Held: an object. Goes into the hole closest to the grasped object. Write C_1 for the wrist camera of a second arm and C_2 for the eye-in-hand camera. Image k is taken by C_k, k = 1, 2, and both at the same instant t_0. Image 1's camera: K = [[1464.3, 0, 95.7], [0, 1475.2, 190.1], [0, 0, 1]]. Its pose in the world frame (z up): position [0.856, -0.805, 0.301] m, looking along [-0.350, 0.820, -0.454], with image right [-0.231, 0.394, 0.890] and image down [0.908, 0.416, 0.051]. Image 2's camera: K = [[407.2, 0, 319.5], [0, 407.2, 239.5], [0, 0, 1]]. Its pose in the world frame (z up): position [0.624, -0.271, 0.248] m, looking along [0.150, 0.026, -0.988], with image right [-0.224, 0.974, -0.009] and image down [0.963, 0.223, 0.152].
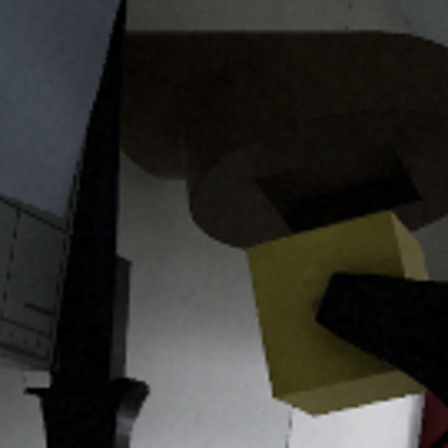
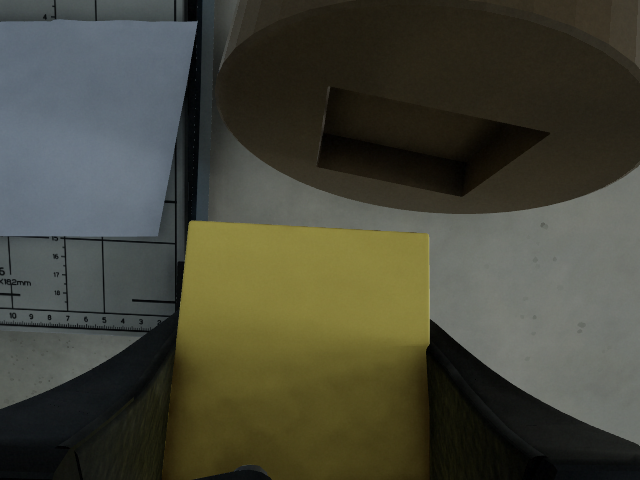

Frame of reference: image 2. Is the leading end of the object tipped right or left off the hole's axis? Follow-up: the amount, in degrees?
8.6 deg left
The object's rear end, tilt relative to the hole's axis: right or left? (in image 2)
Right
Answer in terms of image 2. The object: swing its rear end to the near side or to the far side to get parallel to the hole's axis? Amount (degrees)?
1.3 deg to the near side
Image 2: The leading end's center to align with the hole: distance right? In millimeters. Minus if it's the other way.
27.4
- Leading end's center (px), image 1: [335, 245]
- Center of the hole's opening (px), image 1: [339, 189]
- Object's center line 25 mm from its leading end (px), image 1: [347, 305]
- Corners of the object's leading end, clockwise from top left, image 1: [245, 247], [390, 209], [420, 244], [286, 278]
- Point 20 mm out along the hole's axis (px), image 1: [347, 231]
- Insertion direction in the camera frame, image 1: [-0.09, -0.88, 0.46]
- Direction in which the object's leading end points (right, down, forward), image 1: [-0.15, -0.93, 0.33]
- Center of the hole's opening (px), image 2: [409, 153]
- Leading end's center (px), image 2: [307, 245]
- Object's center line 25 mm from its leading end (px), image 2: [303, 324]
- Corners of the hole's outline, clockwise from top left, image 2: [327, 85], [551, 133], [461, 197], [316, 166]
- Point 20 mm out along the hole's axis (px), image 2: [400, 209]
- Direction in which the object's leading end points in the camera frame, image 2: [0.04, -0.98, 0.18]
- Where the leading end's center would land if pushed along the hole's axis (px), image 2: [329, 138]
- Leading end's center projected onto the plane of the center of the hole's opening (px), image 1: [320, 164]
